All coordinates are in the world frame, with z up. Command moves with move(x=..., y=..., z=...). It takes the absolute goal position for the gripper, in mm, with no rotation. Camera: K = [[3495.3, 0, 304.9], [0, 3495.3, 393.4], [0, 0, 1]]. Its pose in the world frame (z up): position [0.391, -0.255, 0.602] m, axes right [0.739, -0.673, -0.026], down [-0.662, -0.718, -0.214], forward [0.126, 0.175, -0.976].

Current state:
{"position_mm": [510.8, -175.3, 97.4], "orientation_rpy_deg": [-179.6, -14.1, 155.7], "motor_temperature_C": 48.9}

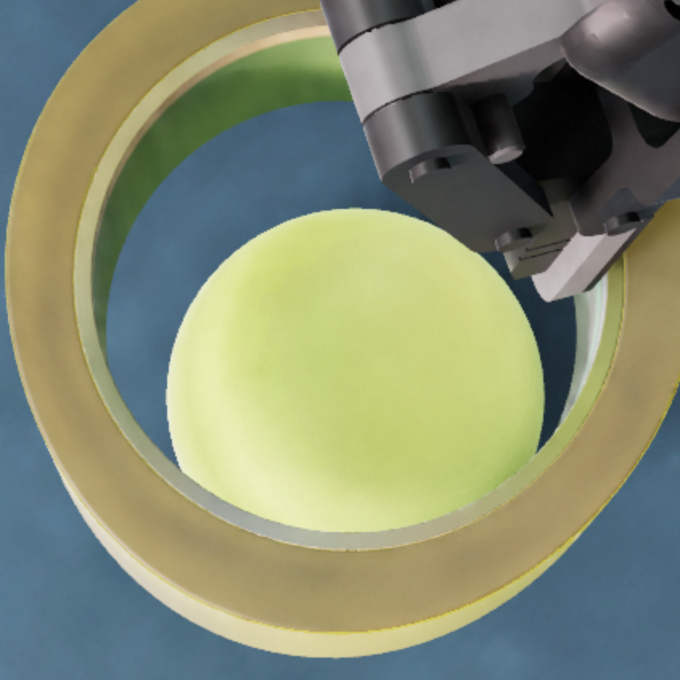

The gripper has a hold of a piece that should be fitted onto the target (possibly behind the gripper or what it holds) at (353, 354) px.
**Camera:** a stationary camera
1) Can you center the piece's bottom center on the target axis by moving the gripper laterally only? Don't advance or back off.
move(x=511.3, y=-177.2, z=97.4)

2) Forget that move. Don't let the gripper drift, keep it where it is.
move(x=510.8, y=-175.3, z=97.4)
